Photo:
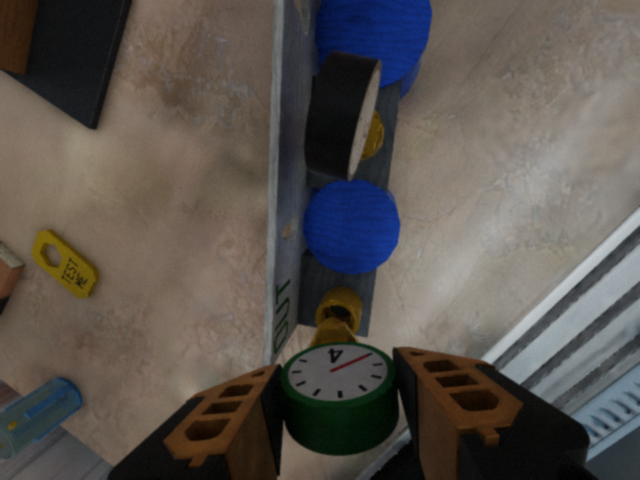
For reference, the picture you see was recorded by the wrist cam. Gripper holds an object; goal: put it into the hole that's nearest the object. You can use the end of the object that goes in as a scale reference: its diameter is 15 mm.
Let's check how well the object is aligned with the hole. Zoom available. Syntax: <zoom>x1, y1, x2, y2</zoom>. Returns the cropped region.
<zoom>270, 280, 390, 400</zoom>
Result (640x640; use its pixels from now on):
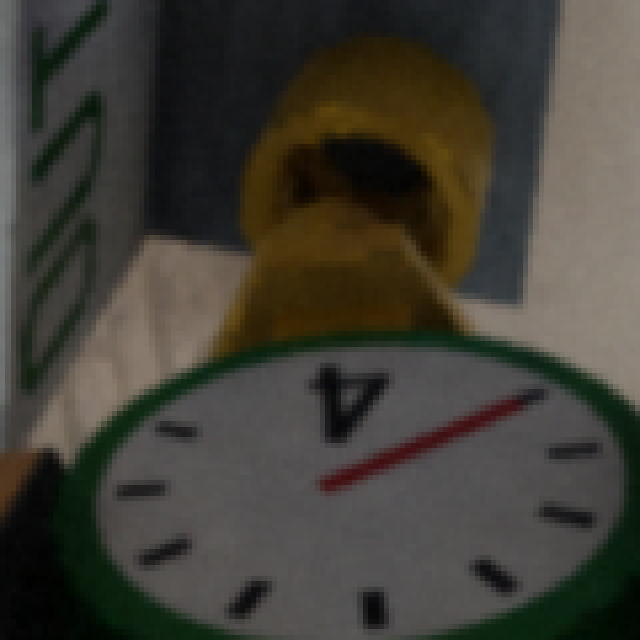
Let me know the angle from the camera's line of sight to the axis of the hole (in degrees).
31
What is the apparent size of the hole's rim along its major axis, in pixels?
182
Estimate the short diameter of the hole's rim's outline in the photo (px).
158
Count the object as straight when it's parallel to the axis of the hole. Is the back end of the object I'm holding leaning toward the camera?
Yes.
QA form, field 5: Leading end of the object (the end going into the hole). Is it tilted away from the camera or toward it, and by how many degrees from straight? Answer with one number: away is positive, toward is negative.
11°
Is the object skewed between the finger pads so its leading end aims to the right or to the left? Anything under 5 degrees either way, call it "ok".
ok
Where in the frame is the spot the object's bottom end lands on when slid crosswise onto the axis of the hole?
(344, 252)
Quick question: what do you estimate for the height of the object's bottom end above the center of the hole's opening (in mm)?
7.9
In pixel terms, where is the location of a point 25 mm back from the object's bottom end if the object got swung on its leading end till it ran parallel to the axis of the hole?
(285, 381)
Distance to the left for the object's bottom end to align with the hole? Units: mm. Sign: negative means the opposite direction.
-1.3
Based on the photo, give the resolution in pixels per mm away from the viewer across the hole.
7.2
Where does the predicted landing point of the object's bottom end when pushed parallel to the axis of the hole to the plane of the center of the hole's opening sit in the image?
(343, 220)
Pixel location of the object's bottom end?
(331, 254)
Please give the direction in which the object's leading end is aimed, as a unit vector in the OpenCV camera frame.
[0.00, -0.11, 0.99]
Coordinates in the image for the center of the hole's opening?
(356, 218)
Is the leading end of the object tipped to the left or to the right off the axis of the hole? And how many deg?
11 degrees left
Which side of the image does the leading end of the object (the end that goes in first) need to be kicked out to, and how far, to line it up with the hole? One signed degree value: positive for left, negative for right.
-11°
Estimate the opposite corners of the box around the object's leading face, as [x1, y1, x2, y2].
[270, 194, 393, 313]
